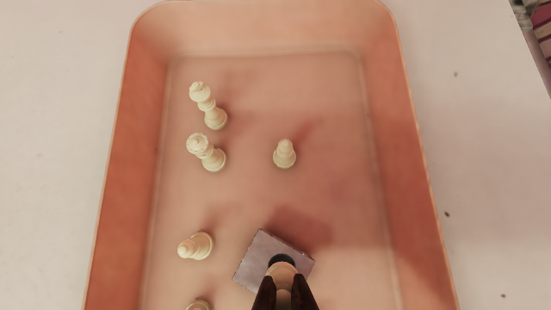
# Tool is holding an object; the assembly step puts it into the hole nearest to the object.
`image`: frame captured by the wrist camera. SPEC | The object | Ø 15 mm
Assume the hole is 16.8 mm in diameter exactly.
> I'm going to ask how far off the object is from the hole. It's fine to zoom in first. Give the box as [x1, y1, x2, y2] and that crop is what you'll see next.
[220, 210, 320, 310]
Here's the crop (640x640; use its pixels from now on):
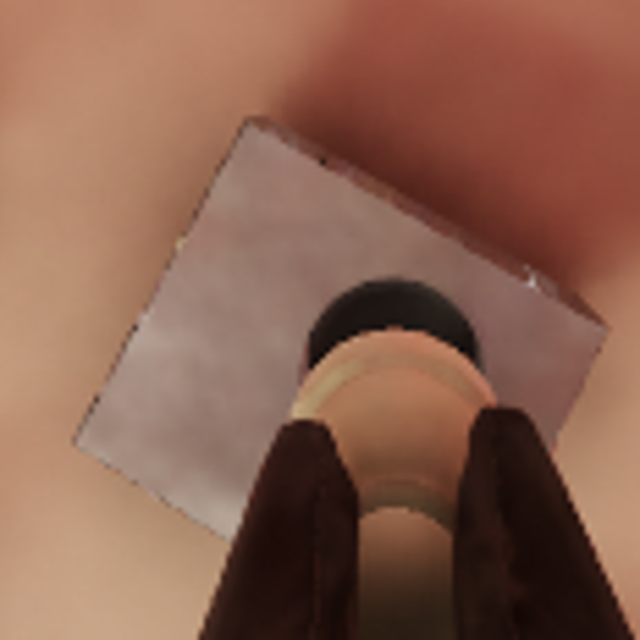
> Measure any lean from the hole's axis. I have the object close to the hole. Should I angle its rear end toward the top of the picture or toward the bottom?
Top
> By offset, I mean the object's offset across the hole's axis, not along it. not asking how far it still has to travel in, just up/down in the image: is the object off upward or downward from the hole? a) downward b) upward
b
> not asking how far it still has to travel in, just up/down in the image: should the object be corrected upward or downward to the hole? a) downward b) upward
a
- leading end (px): (395, 437)
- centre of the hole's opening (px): (392, 379)
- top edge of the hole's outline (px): (391, 278)
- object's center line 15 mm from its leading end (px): (395, 555)
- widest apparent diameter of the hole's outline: 206 px
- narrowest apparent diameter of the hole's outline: 186 px
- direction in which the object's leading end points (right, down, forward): [0.03, 0.06, 1.00]
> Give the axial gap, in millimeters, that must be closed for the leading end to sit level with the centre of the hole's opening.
Hard to tell when looking along the axis: about 24 to 40 mm. A side view would help.
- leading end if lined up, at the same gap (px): (395, 462)
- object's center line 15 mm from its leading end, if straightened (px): (397, 493)
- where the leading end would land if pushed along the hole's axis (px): (393, 360)
